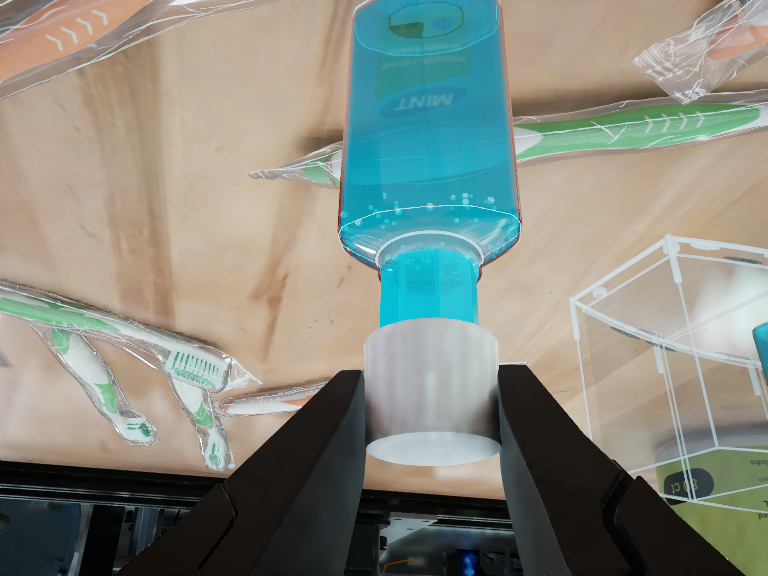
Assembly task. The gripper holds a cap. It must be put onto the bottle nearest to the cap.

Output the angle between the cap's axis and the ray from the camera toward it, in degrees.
67°
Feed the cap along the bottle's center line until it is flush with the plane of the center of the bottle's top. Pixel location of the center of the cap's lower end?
(430, 333)
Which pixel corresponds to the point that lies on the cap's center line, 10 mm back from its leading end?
(431, 401)
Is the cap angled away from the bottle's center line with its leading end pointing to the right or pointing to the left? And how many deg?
left, 1°
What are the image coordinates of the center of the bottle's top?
(429, 339)
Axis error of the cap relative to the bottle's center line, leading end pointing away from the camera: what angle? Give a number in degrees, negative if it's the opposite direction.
-1
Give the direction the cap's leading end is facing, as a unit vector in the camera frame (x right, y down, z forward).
[0.01, -0.88, 0.47]
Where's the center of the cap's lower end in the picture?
(430, 345)
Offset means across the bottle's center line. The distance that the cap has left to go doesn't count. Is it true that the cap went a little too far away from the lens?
No
